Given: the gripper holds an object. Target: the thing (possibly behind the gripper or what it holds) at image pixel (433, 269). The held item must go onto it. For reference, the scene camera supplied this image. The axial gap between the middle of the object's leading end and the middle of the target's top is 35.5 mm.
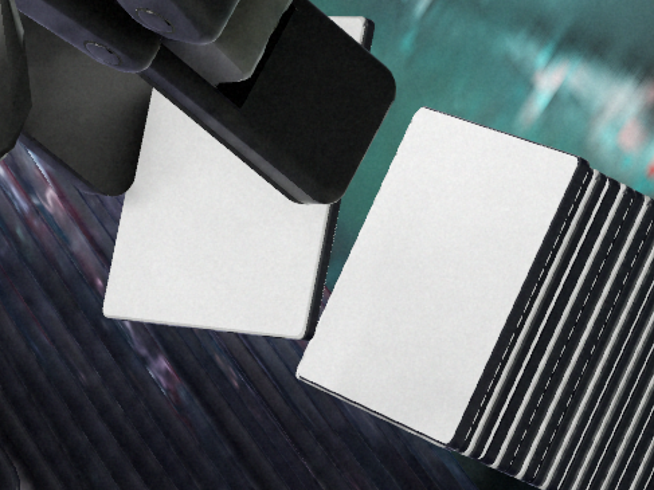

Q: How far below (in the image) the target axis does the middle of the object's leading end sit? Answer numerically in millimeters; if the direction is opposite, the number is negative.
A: -0.4

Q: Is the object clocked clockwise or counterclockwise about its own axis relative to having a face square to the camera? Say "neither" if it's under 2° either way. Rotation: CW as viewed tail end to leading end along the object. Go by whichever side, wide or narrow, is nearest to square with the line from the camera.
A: counterclockwise

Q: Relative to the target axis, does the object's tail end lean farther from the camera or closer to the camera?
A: closer

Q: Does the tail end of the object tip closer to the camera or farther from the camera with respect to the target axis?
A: closer

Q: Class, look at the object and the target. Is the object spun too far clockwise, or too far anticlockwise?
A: anticlockwise

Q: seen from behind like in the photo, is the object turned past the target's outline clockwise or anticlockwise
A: anticlockwise

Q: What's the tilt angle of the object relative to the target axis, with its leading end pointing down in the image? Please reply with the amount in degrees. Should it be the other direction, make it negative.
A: -8.3
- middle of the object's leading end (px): [241, 174]
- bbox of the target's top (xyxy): [293, 102, 582, 449]
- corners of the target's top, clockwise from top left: [419, 102], [582, 155], [448, 449], [293, 376]
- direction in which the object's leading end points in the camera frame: [0.75, 0.19, 0.64]
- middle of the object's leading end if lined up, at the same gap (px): [239, 176]
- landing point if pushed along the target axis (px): [435, 267]
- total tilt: 12.2°
